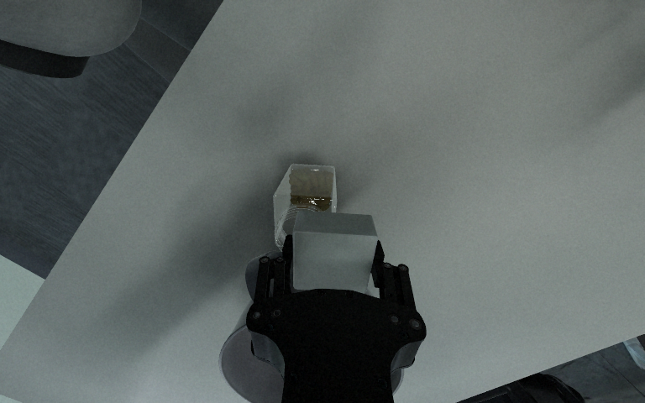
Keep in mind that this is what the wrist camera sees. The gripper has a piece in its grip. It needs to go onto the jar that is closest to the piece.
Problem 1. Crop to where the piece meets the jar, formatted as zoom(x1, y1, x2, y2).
zoom(230, 140, 450, 360)
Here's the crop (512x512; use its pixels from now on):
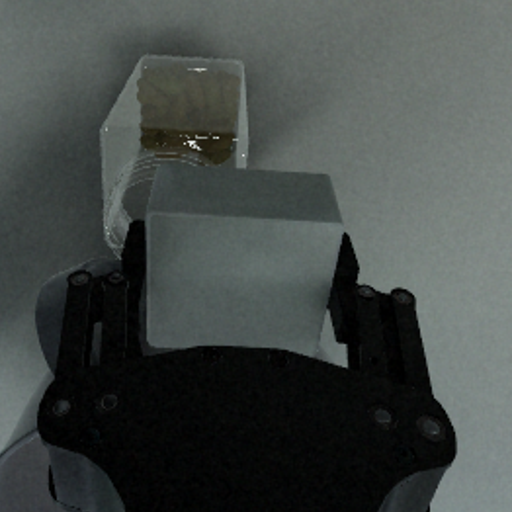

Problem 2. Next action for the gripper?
Swing the piece's rear end 4° to the near side, pivoting on its leading end. Shift the piece 26 mm left and 3 mm to the far side. Then slide it straight on.

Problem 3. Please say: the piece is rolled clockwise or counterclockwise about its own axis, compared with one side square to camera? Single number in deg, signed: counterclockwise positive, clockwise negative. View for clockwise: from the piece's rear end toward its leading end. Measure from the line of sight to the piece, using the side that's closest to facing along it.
-4

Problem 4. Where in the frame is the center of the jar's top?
[165, 229]

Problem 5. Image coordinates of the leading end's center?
[237, 236]

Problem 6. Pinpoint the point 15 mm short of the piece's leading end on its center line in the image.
[238, 266]

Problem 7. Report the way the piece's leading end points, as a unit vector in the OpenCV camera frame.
[0.03, -0.49, 0.87]

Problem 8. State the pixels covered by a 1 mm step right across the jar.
2.8

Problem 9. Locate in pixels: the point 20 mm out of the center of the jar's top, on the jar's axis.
[158, 264]

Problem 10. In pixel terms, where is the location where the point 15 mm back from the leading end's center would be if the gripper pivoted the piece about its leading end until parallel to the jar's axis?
[238, 264]

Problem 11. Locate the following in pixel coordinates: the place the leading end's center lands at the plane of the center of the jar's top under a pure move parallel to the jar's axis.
[237, 229]
